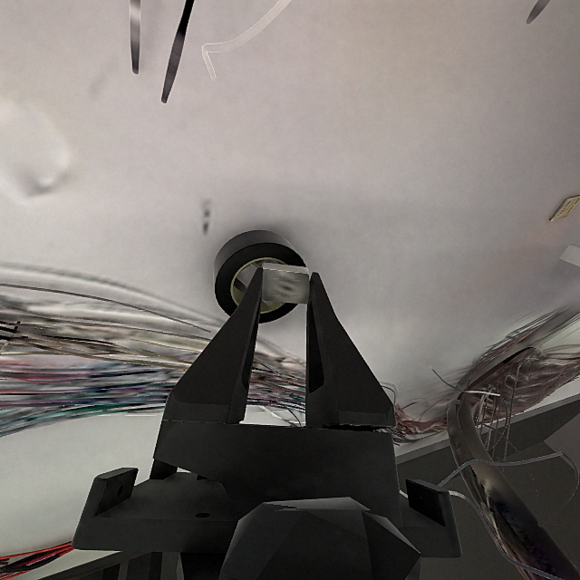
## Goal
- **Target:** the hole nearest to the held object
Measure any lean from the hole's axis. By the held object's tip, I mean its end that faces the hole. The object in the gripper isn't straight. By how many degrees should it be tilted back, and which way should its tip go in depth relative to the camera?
9°, tip toward the camera
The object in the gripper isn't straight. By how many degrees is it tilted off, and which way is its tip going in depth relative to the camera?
9°, tip away from the camera
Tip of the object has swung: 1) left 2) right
2
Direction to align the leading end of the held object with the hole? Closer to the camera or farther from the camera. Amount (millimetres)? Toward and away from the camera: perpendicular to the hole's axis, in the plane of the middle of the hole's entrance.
Farther, 2 mm
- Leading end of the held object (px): [286, 280]
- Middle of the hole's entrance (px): [264, 287]
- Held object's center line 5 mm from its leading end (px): [286, 284]
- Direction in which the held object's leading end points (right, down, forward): [-0.01, -0.52, 0.86]
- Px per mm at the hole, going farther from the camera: 1.4
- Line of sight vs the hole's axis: 35 degrees
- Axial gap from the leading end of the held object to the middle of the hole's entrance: 6 mm
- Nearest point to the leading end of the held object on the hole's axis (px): [266, 292]
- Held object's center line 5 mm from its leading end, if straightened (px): [289, 284]
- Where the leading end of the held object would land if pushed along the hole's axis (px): [283, 275]
